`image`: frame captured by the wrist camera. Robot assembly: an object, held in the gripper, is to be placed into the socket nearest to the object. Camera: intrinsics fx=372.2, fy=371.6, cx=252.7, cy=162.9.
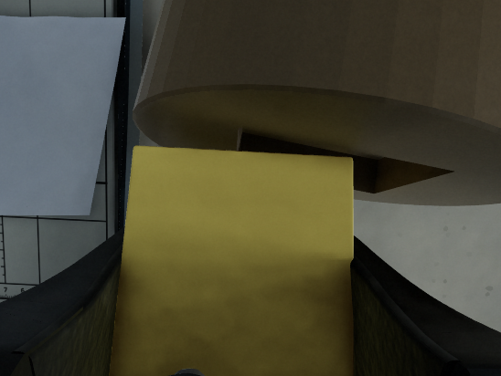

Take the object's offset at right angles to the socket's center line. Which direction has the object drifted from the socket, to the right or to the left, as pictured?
It has drifted to the left.

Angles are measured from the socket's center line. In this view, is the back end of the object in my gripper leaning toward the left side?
No
